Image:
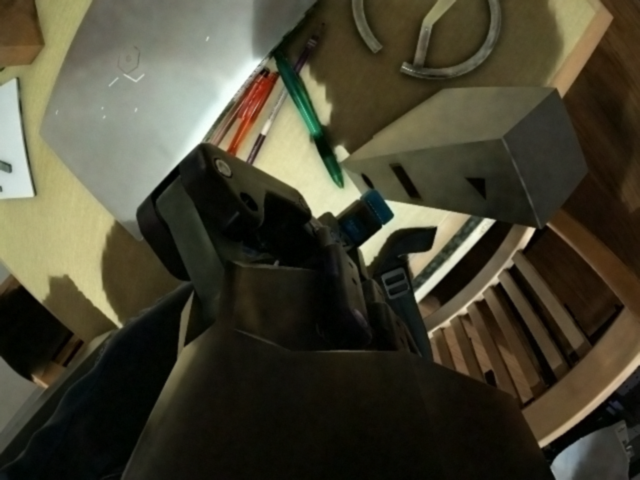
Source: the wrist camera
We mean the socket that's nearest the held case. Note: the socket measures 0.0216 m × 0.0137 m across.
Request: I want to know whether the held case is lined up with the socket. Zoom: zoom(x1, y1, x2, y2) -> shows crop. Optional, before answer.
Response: zoom(330, 140, 450, 260)
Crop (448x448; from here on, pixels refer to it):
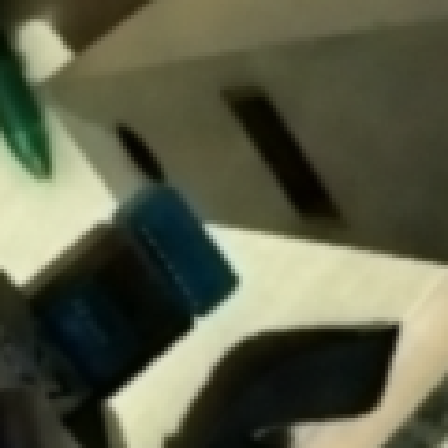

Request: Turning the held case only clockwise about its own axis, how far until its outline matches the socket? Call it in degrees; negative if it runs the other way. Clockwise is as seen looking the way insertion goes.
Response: 1
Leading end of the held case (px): (198,231)
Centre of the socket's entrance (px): (284,158)
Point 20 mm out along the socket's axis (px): (183,238)
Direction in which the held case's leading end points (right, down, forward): [0.77, -0.64, 0.04]
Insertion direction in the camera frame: [0.79, -0.62, 0.05]
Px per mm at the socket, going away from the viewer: 2.4
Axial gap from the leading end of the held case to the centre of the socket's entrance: 17.7 mm
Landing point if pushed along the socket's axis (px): (286,160)
